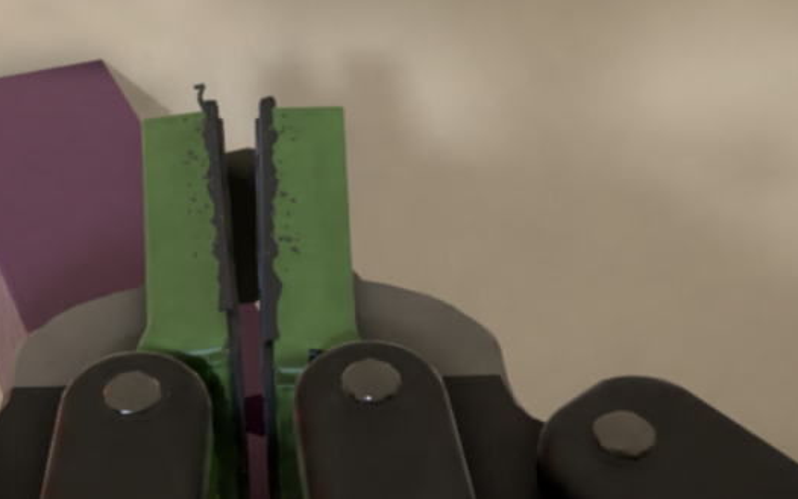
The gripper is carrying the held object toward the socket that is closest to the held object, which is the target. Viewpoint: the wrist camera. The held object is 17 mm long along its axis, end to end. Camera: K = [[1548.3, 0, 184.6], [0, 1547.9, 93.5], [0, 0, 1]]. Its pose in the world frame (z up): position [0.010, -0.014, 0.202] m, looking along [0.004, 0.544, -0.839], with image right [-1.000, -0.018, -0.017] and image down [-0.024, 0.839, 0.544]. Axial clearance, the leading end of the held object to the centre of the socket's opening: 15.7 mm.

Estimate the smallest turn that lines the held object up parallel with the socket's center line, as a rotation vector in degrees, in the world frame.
[-7, 0, 0]
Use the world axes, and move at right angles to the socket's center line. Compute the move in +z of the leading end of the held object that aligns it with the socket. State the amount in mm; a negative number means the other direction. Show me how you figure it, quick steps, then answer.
Move right ≈ 2.8 mm, along [-1.00, 0.00, 0.06]
Move away from the camera ≈ -1.7 mm, along [-0.06, 0.00, -1.00]
z: 2.8 × 0.06 + -1.7 × -1.0 = 1.9 mm
Answer: 1.9
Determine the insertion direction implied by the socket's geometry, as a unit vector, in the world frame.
[0.00, 1.00, 0.00]
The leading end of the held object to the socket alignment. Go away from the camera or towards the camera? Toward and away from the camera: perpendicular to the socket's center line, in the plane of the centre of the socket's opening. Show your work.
Leading end at [242, 295], socket at [261, 414]
Gap along the axis ≈ 15.7 mm
Pushed straight in, it lands at [237, 402]
Its miss has a component of 10.7 px away from the camera
Scale that way ≈ 6.31 px/mm
Offset = 10.7 / 6.31 = 1.7 mm
Answer: Towards
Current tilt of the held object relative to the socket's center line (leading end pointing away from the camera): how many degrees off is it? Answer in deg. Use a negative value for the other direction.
-7
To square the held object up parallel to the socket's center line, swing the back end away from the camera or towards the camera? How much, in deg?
Towards, 7°
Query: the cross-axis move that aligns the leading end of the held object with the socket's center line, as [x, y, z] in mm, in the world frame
[-2.7, 0.0, 1.9]
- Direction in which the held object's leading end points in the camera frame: [-0.02, 0.90, 0.44]
